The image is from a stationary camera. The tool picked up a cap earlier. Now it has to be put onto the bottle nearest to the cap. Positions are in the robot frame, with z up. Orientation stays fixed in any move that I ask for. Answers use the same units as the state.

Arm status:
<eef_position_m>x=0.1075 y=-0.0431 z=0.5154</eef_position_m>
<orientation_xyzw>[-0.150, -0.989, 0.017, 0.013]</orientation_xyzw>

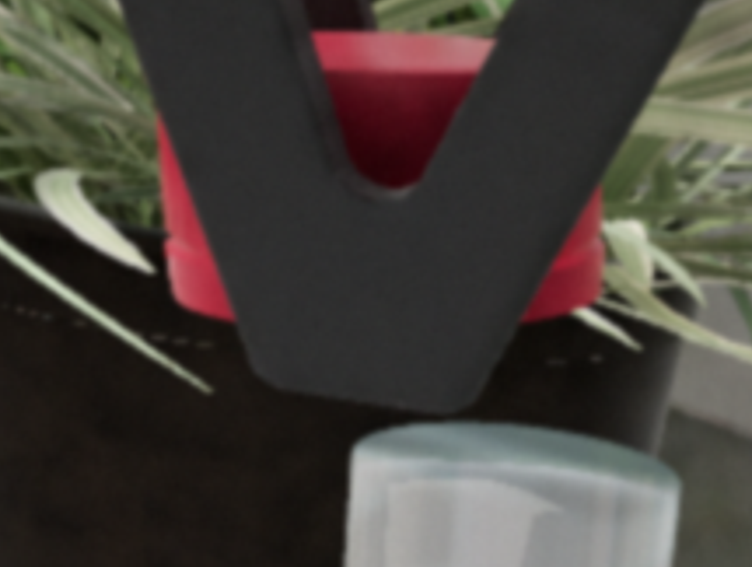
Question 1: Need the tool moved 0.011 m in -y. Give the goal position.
x=0.1075 y=-0.0541 z=0.5154
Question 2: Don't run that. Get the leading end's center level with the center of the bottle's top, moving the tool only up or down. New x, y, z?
x=0.1075 y=-0.0431 z=0.5036
